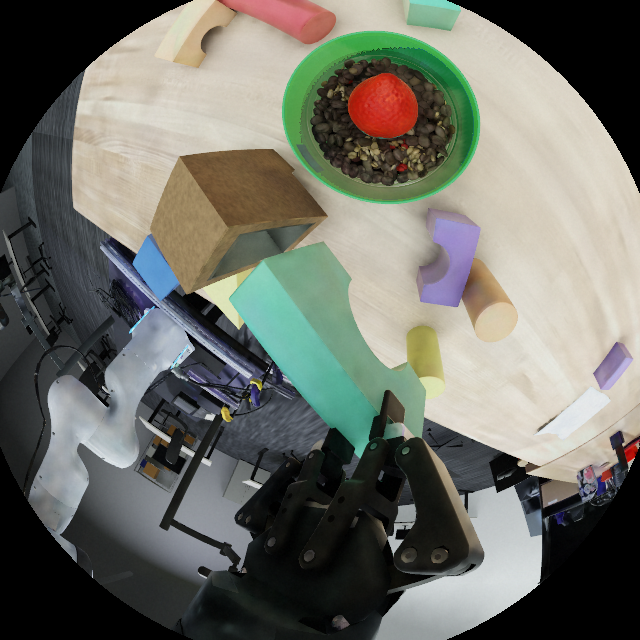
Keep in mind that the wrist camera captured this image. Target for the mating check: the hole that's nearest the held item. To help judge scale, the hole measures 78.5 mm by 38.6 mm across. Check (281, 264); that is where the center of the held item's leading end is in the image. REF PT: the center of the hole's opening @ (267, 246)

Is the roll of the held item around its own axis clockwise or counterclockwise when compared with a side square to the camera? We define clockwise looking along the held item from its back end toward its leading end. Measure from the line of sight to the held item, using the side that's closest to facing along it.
counterclockwise
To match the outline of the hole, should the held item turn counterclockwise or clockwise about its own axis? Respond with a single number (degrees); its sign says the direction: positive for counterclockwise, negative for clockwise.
+1.5
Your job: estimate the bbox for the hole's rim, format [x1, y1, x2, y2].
[211, 223, 313, 278]
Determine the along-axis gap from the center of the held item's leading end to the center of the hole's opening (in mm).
16.4
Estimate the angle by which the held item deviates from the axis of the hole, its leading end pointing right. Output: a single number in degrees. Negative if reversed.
-0.5
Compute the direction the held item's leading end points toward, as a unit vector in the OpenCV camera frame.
[-0.60, -0.80, -0.10]
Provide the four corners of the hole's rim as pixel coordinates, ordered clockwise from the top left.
(242, 235), (313, 223), (282, 253), (211, 278)
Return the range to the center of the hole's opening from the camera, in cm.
16.2 cm
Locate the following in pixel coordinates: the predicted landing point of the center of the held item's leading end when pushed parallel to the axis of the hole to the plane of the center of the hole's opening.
(266, 245)
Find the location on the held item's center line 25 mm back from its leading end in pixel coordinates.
(304, 295)
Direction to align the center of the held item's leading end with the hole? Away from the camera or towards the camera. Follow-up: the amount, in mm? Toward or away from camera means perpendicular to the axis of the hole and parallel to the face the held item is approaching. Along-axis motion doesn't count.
Can't tell exactly from this view: somewhere between 2.0 mm towards and 8.0 mm away. I'd look again from closer, or from another side.
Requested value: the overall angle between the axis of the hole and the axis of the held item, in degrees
0.7
